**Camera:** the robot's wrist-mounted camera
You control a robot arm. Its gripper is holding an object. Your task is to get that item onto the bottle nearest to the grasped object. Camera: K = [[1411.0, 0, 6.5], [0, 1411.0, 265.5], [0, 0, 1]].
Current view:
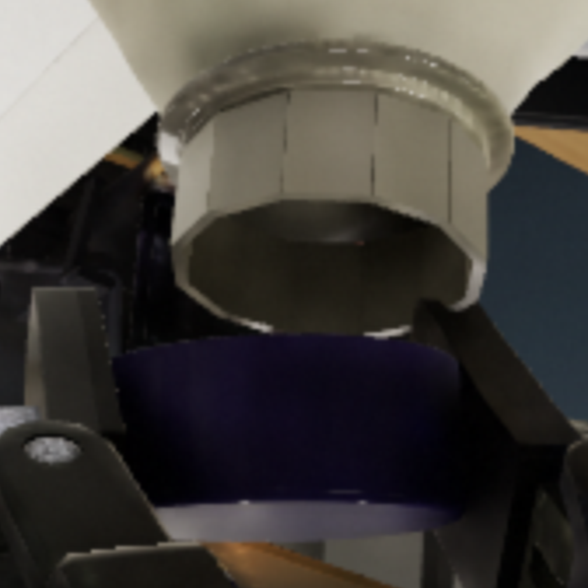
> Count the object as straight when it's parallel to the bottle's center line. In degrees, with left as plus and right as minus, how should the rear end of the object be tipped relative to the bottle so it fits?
+6°
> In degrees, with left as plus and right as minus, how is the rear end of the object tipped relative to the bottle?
-6°
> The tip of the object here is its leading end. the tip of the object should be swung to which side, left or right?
right
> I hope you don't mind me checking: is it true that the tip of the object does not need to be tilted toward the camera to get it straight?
Yes
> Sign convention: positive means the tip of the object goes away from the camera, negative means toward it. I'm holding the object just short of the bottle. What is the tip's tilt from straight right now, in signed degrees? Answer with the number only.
-12
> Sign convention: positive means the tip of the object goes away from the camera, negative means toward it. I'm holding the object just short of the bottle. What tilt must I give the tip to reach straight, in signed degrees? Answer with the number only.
12
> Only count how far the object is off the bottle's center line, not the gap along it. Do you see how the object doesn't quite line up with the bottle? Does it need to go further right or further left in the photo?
It needs to go further right.
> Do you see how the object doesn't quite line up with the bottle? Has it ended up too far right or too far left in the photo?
It's ended up too far left.
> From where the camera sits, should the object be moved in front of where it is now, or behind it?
in front
